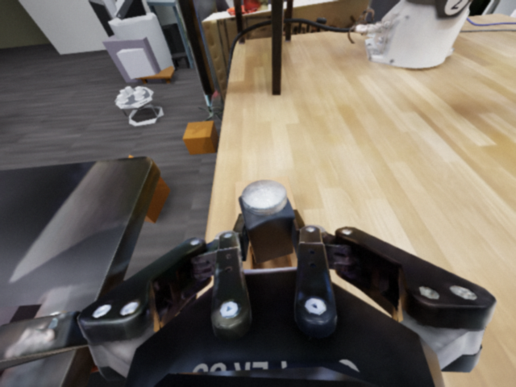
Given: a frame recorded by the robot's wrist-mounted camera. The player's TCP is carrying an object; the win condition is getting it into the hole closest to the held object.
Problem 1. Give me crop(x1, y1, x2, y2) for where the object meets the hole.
crop(180, 190, 330, 340)
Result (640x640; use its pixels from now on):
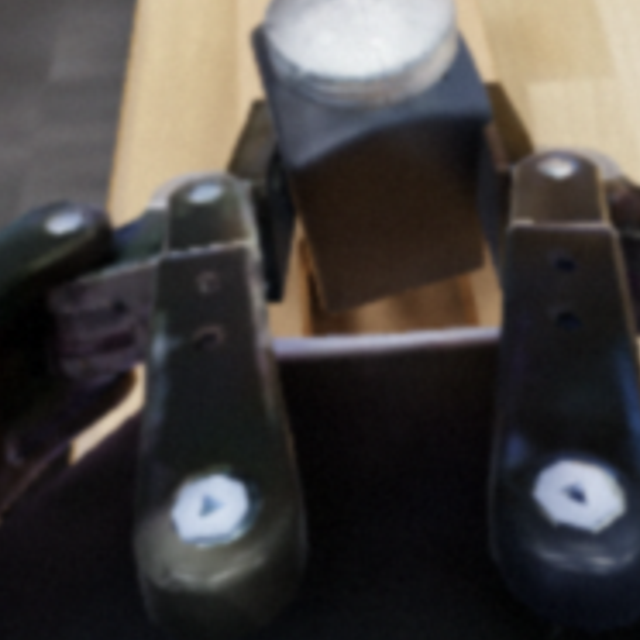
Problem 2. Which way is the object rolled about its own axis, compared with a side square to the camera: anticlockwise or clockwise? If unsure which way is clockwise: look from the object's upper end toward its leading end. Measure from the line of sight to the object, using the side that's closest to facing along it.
anticlockwise
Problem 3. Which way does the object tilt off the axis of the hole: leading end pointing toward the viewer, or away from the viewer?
toward
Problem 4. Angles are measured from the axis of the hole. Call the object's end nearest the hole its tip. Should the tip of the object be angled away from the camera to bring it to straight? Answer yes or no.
yes
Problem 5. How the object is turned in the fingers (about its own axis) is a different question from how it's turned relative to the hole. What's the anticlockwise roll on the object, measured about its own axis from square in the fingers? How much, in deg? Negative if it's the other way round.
+15
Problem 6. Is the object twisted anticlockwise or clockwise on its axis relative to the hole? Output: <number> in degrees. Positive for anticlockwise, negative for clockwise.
+11
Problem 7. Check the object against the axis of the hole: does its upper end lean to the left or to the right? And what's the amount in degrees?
left, 1 degree
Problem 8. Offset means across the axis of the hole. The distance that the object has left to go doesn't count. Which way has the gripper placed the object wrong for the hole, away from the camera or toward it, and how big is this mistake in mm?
Away from the camera, 17.9 mm.
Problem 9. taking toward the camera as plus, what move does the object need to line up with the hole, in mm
+17.9 mm
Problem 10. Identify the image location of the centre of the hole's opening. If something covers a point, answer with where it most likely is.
(387, 309)
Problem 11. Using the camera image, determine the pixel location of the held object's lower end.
(382, 221)
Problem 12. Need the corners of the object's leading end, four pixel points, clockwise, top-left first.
(286, 179), (429, 138), (490, 268), (326, 320)
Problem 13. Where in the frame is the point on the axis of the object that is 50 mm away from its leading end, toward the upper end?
(368, 72)
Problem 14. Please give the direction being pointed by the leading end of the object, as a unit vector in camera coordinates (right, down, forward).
[0.09, 0.71, 0.70]
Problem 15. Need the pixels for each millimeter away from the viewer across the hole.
4.9
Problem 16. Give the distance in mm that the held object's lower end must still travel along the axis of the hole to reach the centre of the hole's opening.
3.5 mm
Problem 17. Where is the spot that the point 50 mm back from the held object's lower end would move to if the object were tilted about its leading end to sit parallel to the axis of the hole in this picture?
(374, 108)
